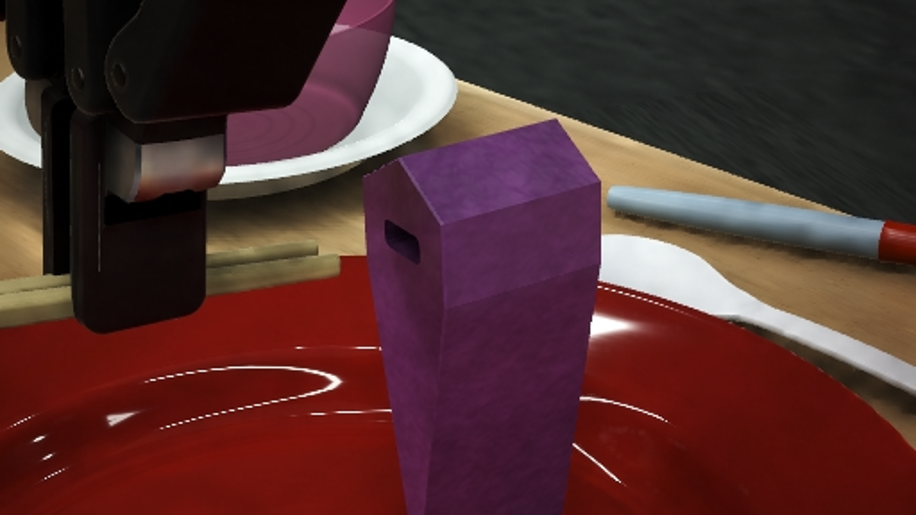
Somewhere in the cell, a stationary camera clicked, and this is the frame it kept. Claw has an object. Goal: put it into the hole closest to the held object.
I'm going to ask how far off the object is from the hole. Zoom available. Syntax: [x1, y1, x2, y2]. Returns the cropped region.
[190, 60, 530, 400]
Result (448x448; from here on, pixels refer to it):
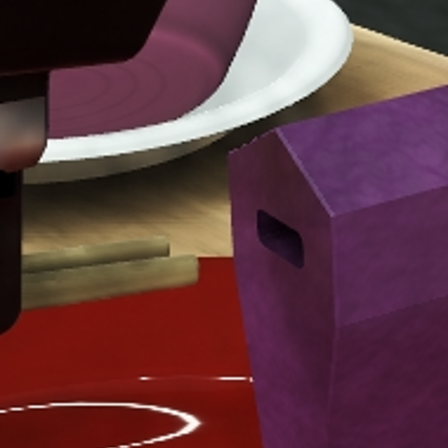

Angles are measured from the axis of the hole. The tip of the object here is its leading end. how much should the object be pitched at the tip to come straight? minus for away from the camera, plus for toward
+6°

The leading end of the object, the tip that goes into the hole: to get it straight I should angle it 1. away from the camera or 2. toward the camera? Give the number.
2

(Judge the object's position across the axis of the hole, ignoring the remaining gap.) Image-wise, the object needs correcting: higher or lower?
Lower

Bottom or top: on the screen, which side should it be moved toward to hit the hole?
bottom

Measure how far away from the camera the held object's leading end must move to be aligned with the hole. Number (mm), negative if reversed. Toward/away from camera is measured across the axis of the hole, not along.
+5

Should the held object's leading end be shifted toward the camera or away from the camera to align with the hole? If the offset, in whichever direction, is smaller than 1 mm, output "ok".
Away

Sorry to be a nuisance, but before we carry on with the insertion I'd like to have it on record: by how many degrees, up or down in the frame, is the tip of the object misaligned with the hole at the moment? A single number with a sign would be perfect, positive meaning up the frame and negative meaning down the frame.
-6°

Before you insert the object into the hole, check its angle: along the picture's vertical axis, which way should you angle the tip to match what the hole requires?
Up
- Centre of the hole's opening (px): (279, 238)
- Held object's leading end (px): (178, 260)
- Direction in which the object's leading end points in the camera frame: [0.81, -0.12, 0.57]
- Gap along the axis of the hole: 19 mm
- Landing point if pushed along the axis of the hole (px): (293, 228)
